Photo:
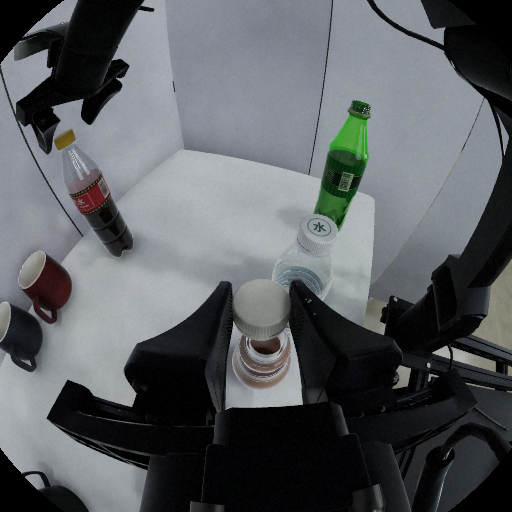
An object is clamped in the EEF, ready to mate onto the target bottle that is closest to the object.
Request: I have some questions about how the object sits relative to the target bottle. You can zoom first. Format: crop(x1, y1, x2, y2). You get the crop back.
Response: crop(190, 250, 320, 380)
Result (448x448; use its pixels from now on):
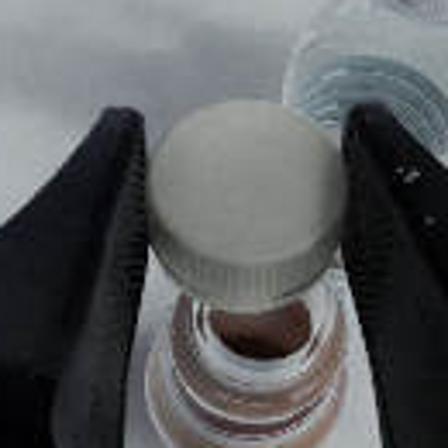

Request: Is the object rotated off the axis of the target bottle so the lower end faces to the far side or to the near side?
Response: near side

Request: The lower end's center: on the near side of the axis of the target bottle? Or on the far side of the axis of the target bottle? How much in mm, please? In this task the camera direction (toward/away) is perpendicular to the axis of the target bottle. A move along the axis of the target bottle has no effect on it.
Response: far side, 9.6 mm

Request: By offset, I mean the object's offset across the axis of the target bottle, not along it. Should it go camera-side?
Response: Yes.

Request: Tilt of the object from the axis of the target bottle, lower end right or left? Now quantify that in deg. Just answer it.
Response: right, 2.1°

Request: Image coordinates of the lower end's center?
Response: (244, 227)

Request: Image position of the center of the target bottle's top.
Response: (264, 302)

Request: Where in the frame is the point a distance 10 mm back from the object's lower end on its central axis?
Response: (246, 194)

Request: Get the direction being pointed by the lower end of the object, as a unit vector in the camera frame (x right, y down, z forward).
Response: [0.00, 0.72, 0.69]

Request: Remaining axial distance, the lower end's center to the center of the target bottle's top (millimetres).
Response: 10.8 mm

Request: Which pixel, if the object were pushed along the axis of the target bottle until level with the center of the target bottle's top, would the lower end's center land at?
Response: (242, 247)
